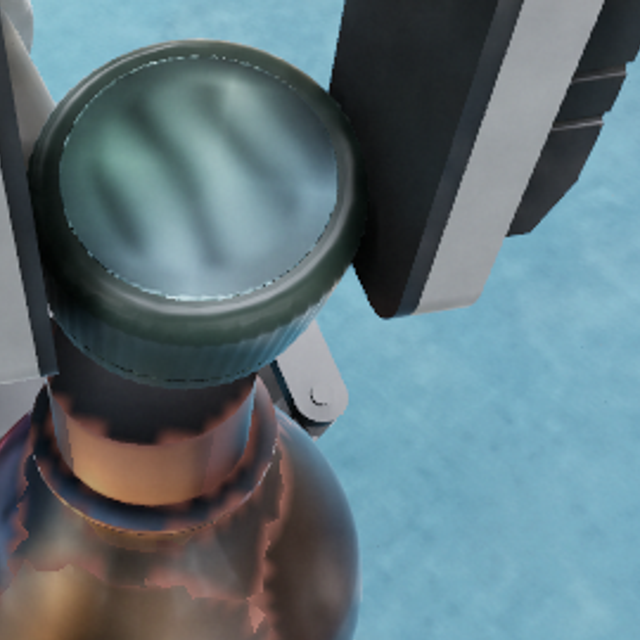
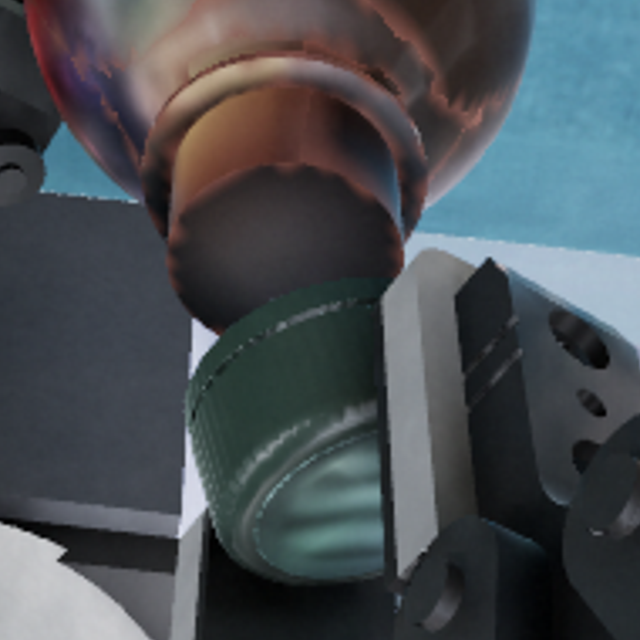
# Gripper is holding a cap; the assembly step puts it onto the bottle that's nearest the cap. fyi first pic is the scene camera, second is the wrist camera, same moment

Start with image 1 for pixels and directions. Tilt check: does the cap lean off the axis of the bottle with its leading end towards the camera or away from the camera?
Away

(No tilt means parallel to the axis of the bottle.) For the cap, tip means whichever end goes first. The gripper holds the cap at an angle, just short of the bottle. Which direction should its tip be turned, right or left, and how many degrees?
Right, 4 degrees

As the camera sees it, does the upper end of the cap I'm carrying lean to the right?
Yes

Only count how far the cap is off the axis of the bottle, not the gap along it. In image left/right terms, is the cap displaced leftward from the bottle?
No

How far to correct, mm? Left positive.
3.2 mm

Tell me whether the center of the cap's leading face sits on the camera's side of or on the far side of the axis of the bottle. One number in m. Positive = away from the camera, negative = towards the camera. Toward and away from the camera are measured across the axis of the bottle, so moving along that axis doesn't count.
-0.0023

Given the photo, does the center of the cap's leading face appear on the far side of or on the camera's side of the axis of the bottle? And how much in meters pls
Camera's side, 0.0023 m
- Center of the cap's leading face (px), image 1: [179, 255]
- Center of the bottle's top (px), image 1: [149, 355]
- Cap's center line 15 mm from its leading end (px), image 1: [195, 177]
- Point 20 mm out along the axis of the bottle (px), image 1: [148, 234]
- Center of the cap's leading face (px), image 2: [325, 378]
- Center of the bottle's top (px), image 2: [286, 263]
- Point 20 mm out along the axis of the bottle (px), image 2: [286, 389]
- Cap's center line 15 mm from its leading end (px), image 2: [372, 499]
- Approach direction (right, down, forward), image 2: [-0.07, -0.73, 0.68]
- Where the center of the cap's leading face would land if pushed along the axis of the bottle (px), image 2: [322, 258]
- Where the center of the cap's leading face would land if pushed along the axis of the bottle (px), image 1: [176, 370]

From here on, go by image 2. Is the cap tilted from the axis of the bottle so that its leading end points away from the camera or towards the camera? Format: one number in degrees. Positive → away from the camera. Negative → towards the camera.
-10

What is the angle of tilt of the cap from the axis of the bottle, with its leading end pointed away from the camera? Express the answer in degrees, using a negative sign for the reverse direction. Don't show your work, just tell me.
-10

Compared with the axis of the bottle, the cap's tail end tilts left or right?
Right
